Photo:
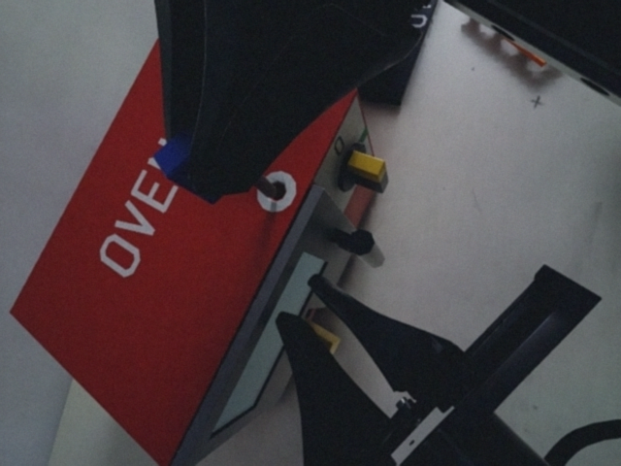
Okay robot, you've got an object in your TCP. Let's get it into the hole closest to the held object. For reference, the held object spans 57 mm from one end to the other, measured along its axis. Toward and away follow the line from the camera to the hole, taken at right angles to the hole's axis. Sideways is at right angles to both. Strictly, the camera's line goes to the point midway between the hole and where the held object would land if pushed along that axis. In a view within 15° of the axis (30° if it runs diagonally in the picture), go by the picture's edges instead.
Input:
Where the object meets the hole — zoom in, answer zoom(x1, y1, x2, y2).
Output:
zoom(230, 150, 330, 250)
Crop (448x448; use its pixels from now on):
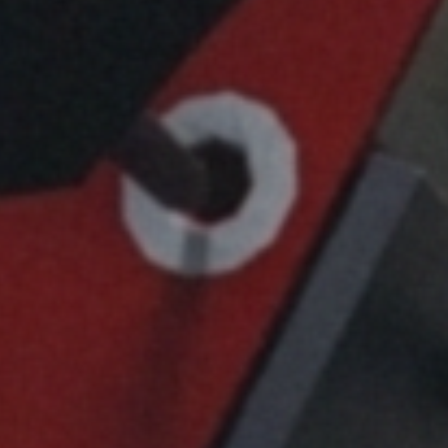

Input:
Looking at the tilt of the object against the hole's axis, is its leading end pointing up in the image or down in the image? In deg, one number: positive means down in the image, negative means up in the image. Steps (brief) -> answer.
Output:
Leading end at [199, 201]
10 mm back along its center line: [161, 165]
If it were straight, that would be at [157, 170]
The difference has a component of 6.0 px up in the image
At about 10.17 px/mm, that's 6.0 / 10.17 = 0.6 mm
Its back end leans asin(0.6 / 10) = 3° that way, so its leading end points down in the image
So: +3

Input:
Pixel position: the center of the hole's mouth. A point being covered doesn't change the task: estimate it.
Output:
[208, 183]

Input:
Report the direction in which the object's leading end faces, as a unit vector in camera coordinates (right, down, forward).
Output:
[0.27, 0.24, 0.93]

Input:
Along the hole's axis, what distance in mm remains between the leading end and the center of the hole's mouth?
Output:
1.6 mm

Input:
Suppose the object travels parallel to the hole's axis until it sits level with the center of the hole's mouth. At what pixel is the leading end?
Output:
[206, 206]
